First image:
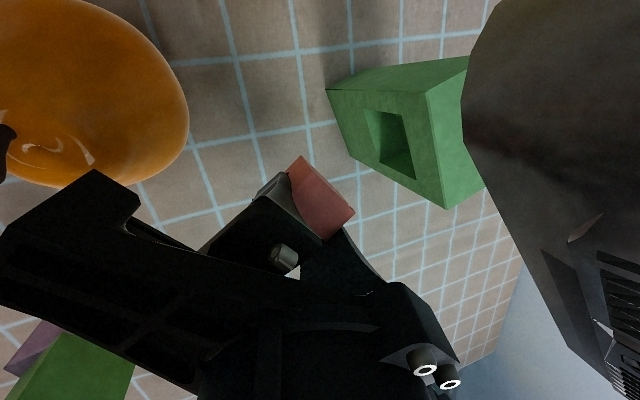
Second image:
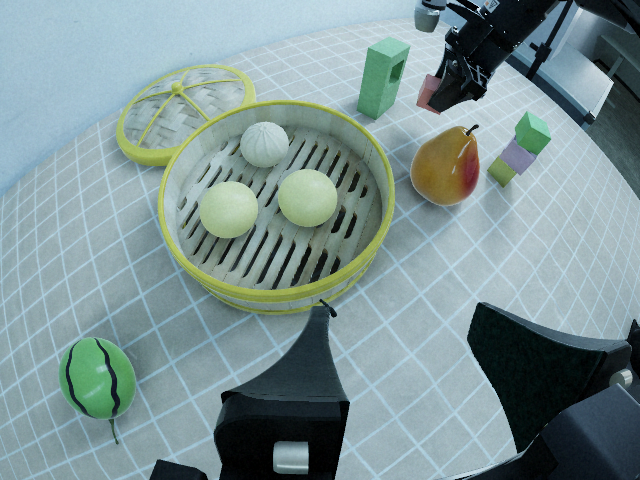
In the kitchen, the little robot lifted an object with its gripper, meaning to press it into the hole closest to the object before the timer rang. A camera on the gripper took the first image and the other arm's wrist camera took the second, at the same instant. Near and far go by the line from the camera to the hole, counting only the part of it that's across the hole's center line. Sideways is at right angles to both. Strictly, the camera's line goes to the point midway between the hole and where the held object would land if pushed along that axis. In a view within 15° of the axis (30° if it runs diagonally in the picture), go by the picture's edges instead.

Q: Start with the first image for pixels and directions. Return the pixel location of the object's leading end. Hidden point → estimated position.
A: [327, 181]
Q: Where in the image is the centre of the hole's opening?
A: [388, 142]
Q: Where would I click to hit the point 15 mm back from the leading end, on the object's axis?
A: [308, 200]
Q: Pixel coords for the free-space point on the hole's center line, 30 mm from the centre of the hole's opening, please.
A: [340, 170]
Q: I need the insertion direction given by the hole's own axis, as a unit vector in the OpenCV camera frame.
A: [0.86, -0.50, 0.10]
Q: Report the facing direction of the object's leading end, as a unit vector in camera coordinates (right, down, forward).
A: [0.71, -0.69, -0.12]
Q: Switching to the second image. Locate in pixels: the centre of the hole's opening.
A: [395, 73]
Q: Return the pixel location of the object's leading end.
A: [421, 89]
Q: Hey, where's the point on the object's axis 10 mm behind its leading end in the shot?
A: [428, 92]
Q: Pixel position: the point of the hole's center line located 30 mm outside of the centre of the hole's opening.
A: [415, 83]
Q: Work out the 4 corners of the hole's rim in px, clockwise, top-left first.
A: [392, 67], [404, 58], [398, 79], [386, 89]
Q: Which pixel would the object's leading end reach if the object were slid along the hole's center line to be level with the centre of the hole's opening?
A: [396, 76]
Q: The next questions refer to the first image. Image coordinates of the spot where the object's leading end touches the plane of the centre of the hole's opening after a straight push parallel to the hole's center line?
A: [384, 149]
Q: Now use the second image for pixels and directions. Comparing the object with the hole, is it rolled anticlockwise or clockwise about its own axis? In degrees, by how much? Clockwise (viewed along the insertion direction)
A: 4 degrees anticlockwise
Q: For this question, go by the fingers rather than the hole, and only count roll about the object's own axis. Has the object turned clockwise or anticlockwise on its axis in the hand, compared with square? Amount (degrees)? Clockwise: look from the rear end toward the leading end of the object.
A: 3 degrees anticlockwise
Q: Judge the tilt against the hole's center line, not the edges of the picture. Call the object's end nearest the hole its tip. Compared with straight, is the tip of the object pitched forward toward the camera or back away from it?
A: The tip is pitched forward toward the camera.
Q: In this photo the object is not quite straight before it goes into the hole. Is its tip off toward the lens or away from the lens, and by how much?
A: Toward the lens, 18°
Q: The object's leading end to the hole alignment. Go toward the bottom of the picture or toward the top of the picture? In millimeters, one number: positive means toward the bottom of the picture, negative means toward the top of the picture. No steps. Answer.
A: -2.9
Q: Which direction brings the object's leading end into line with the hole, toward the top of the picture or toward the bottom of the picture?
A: up
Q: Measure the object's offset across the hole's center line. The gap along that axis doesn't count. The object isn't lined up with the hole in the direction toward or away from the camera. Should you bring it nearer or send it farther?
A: Nearer
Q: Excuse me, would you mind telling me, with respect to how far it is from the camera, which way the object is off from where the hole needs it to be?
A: Too far from the camera
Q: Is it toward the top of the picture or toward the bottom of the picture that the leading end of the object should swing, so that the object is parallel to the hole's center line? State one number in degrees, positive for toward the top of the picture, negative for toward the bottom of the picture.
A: +6
